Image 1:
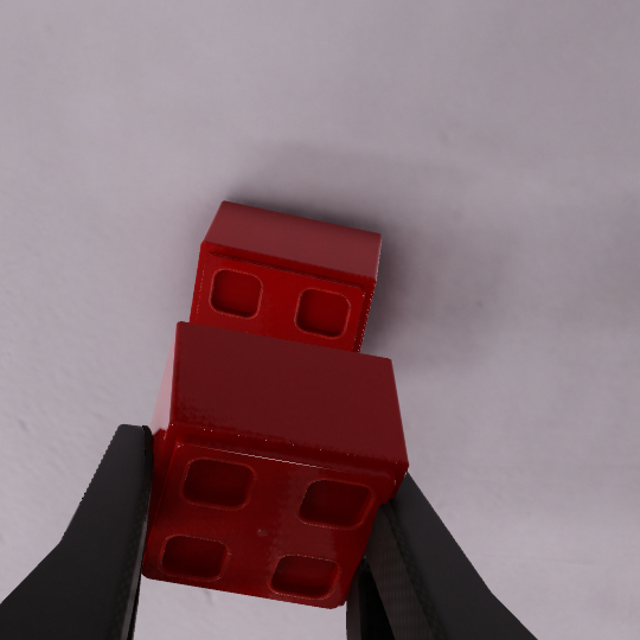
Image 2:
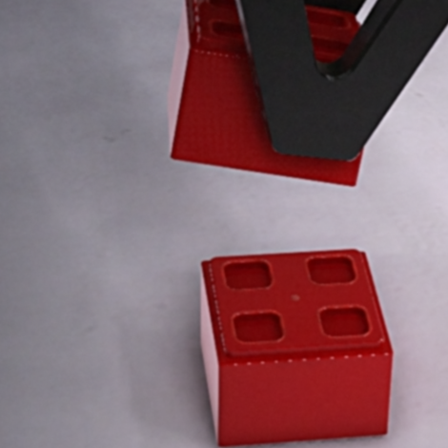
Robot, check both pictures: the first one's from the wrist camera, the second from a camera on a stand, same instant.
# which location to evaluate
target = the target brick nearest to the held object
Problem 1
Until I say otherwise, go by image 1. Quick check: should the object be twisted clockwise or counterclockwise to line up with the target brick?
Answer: counterclockwise
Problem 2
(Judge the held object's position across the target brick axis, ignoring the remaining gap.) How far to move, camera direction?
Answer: 7.0 mm away from the camera.
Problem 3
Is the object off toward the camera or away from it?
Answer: toward
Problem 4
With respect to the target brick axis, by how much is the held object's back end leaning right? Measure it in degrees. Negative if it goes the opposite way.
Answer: 12
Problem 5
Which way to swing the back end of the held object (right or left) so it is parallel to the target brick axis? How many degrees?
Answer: left, 12 deg
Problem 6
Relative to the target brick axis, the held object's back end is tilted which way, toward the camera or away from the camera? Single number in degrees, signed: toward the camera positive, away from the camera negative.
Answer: -10
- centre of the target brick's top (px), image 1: x=271, y=341
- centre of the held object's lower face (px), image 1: x=260, y=415
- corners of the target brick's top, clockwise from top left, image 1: x=204, y=253, x=367, y=289, x=336, y=426, x=183, y=388
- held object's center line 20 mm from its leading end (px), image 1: x=262, y=526
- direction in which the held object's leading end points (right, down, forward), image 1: [0.06, -0.56, 0.82]
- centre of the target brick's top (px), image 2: x=295, y=297
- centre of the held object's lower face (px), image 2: x=258, y=140
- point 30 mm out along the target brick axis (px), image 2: x=299, y=158
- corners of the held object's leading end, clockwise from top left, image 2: x=167, y=95, x=339, y=122, x=356, y=187, x=170, y=159
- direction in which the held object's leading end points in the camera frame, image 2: [-0.21, 0.90, 0.39]
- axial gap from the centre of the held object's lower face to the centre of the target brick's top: 32.8 mm
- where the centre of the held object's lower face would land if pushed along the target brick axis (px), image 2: x=256, y=293
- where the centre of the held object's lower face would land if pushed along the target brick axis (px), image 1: x=289, y=310
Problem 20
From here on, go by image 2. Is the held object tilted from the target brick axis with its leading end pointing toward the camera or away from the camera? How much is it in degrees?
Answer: toward, 13 deg
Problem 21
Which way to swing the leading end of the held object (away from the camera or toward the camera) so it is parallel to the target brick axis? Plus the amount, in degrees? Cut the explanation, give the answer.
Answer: away, 13 deg
